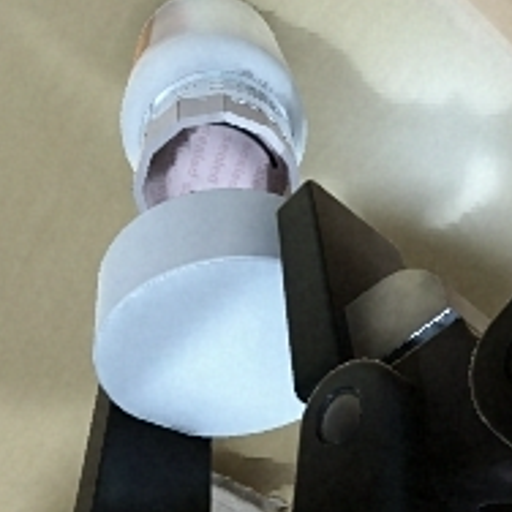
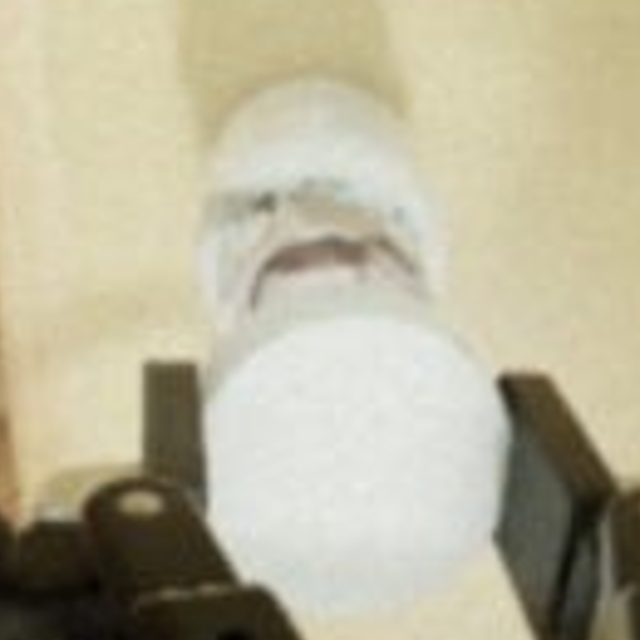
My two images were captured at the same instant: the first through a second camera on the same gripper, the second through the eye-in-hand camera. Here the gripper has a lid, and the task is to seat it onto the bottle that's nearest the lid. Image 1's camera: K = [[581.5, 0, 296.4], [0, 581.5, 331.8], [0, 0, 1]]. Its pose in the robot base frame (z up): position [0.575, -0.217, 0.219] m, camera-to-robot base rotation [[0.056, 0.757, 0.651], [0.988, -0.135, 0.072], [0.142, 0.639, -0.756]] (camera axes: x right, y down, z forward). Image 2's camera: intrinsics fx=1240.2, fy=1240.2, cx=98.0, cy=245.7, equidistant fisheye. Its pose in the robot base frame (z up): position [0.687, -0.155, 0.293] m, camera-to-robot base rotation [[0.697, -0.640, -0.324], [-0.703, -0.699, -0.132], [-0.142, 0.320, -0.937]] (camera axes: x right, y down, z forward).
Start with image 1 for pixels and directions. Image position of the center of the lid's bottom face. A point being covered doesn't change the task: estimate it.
(227, 291)

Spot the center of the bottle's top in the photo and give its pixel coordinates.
(219, 197)

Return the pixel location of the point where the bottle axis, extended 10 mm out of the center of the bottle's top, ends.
(221, 218)

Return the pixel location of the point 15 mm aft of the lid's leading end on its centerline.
(235, 354)

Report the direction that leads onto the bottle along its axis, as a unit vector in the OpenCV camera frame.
[-0.14, -0.64, 0.76]

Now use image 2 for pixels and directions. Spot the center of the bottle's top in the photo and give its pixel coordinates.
(330, 330)

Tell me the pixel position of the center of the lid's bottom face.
(338, 430)

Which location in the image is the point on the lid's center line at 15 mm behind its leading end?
(352, 470)

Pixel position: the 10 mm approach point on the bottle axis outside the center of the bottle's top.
(332, 353)

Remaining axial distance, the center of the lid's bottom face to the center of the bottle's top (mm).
37.1 mm

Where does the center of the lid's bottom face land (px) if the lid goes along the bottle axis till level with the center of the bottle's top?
(331, 331)

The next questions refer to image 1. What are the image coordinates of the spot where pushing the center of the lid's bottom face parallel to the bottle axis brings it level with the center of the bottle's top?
(218, 196)

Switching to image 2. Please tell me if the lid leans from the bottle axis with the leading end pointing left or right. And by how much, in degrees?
left, 5.6 degrees

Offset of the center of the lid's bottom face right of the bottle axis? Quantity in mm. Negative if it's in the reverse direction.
0.1

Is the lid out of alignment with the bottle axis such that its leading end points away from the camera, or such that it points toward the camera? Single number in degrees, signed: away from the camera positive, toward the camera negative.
5.5

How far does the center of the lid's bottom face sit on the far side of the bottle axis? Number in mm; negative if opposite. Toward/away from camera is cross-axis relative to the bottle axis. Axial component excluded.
0.2

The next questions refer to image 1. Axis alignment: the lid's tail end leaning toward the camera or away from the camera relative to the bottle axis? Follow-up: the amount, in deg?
away, 7.7 degrees

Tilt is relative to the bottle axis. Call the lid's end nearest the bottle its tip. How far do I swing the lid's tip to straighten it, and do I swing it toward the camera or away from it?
7.7°, away from the camera
